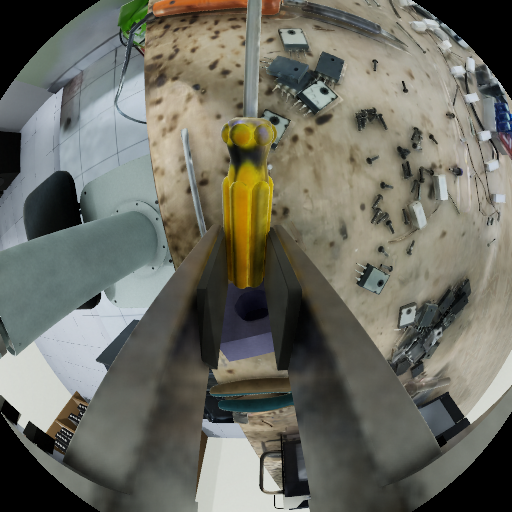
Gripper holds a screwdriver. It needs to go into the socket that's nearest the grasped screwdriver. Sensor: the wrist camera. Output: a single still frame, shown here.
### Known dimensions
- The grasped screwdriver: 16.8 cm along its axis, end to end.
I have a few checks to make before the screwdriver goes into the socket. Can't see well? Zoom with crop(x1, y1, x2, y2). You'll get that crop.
crop(60, 140, 340, 420)
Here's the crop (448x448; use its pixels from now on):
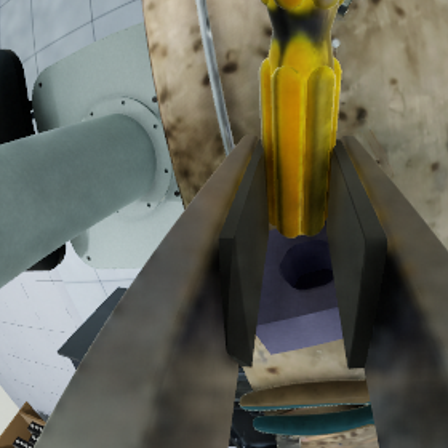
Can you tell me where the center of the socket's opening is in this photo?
[309, 263]
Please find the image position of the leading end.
[297, 221]
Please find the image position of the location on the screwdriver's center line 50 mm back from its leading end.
[300, 56]
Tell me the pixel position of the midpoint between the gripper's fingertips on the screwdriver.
[299, 186]
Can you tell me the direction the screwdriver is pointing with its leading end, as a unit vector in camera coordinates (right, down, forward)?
[-0.04, 0.79, 0.61]
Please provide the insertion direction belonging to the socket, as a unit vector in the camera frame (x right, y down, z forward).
[0.19, 0.78, 0.60]
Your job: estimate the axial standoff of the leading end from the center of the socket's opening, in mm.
10.8 mm
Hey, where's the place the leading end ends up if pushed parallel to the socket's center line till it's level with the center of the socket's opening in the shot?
[305, 245]
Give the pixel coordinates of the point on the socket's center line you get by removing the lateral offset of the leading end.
[302, 240]
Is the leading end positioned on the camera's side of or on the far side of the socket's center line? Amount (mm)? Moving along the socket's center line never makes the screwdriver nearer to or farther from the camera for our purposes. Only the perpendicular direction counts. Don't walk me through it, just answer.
far side, 8.1 mm
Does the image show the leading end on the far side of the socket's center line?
yes
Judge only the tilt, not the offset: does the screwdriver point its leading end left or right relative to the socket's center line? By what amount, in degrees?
left, 13°
